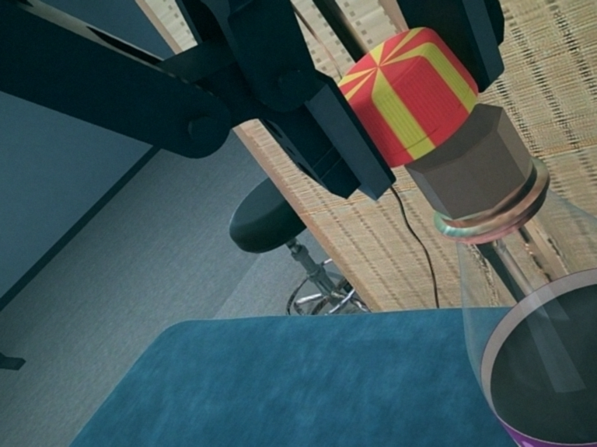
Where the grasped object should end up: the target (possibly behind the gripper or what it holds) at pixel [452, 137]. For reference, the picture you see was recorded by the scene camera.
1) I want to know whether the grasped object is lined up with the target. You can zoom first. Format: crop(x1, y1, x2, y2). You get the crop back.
crop(360, 10, 590, 240)
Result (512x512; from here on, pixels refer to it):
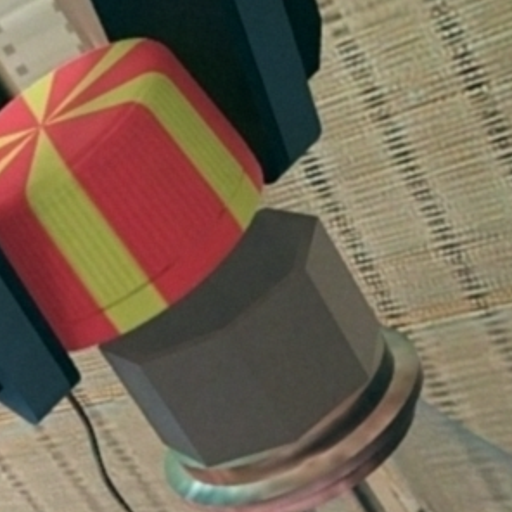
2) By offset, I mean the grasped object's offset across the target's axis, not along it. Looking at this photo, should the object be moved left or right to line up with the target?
It should be moved right.
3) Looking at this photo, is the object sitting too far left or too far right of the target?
It's sitting too far left.
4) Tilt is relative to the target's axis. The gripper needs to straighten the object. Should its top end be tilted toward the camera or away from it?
away
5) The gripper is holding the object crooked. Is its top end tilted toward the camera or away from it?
toward
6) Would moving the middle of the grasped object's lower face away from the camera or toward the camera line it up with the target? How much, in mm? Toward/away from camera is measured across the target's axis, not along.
toward, 6.2 mm
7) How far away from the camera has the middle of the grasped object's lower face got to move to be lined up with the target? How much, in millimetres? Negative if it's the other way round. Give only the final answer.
-6.2
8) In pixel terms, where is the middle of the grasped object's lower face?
(133, 251)
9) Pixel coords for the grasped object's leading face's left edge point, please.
(16, 335)
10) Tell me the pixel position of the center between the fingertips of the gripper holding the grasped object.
(103, 217)
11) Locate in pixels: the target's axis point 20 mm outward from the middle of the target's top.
(109, 130)
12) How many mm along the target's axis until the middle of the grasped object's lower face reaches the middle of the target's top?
5.1 mm
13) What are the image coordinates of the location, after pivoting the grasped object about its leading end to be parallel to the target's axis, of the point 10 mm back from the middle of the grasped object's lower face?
(86, 178)
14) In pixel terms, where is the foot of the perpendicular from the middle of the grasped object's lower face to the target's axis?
(181, 245)
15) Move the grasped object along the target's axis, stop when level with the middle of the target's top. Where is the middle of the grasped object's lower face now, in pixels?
(156, 287)
